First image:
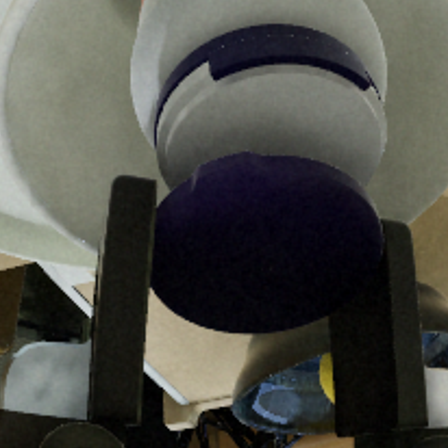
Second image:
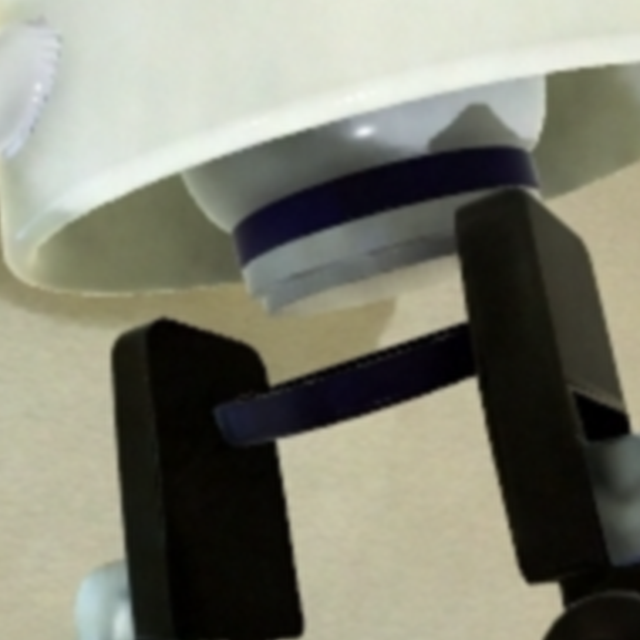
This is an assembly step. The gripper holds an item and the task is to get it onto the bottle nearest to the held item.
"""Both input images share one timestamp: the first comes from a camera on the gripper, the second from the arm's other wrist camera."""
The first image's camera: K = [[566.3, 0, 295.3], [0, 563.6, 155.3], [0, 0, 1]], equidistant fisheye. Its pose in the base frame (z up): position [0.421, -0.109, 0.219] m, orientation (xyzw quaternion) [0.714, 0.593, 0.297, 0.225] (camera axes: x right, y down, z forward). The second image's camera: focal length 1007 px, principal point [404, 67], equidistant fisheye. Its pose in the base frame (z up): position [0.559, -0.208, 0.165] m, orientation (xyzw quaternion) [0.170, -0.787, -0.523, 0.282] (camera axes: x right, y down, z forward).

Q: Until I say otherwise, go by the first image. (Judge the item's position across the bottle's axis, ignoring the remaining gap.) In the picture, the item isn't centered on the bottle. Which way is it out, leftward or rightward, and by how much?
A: Leftward, 4 mm
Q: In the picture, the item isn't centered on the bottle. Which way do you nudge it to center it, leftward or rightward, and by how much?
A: Rightward, 4 mm
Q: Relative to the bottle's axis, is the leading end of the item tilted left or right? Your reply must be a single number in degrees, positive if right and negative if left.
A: -1
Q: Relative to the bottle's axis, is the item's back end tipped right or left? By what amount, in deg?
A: right, 1°
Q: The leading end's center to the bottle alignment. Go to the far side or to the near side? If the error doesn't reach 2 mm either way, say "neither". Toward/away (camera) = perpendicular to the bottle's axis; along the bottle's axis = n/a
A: near side
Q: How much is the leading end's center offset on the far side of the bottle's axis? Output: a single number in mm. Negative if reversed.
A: 10
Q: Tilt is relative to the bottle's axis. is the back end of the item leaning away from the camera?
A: no
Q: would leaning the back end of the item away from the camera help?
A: yes
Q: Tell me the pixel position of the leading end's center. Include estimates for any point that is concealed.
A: [262, 244]
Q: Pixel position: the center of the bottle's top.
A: [276, 163]
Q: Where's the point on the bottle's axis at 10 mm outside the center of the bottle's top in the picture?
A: [285, 210]
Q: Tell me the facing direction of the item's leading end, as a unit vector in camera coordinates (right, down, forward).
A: [-0.16, -0.61, 0.78]
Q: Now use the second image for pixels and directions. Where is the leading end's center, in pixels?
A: [380, 353]
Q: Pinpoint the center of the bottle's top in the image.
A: [405, 283]
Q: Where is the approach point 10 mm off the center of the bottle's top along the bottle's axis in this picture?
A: [427, 360]
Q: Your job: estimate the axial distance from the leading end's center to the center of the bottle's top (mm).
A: 8 mm
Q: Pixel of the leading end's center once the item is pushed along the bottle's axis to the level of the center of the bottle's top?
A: [362, 286]
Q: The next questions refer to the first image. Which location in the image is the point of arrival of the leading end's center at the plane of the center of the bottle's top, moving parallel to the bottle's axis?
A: [256, 208]
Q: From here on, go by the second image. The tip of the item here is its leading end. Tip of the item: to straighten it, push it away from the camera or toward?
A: Away
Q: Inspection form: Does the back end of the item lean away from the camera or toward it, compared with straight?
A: The back end leans 3° away from the camera.
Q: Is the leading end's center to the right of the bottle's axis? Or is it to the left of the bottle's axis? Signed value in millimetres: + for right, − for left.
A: -5
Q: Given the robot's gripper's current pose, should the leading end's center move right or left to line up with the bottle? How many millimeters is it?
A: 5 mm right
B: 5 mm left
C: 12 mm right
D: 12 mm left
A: A
